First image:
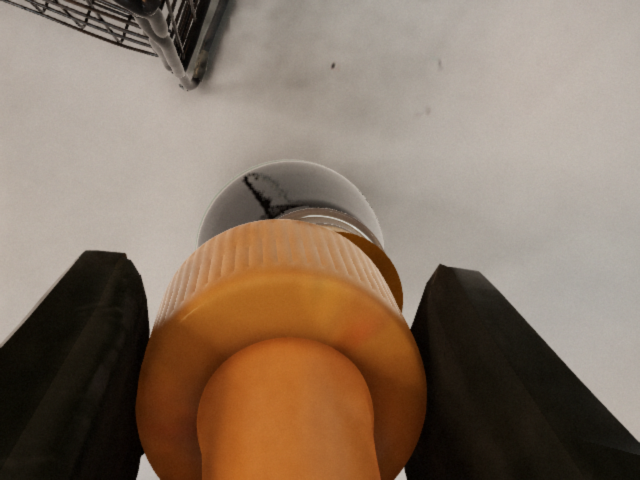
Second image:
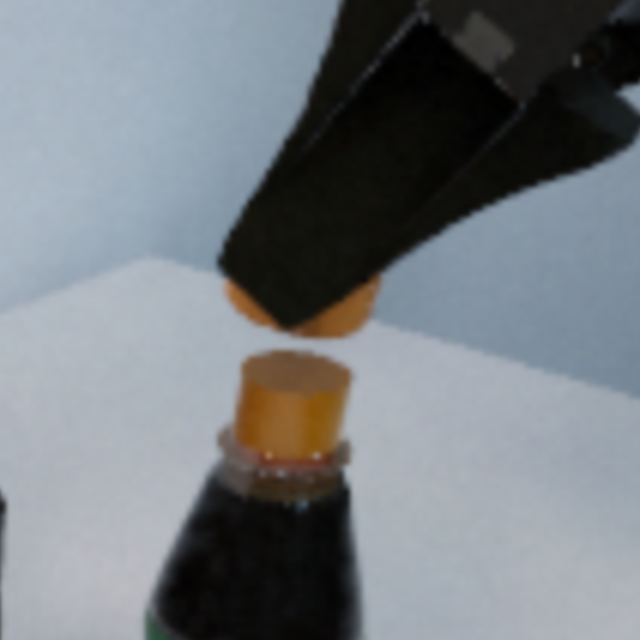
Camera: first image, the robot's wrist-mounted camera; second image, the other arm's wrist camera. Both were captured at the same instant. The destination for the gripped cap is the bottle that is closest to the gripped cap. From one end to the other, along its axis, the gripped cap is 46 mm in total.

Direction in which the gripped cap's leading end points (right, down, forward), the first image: [-0.11, -0.25, 0.96]
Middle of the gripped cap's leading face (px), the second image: (295, 303)
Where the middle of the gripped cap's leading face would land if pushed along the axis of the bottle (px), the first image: (268, 300)
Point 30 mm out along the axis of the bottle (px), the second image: (318, 244)
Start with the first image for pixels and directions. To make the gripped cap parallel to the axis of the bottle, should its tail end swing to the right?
Yes
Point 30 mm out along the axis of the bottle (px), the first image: (378, 356)
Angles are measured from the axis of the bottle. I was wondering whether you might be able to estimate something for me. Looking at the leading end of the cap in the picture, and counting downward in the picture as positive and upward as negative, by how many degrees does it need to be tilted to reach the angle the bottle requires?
+9°
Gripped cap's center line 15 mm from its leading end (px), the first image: (283, 389)
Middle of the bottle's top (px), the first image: (333, 303)
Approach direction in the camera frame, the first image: [-0.16, -0.10, 0.98]
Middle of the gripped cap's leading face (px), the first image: (278, 332)
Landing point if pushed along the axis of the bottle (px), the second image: (280, 390)
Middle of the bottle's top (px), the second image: (296, 372)
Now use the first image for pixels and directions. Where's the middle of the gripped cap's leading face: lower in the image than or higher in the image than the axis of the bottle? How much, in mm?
Higher, 0.9 mm
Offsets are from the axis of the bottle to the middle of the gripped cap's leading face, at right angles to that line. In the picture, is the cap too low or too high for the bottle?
It's too high in the picture.
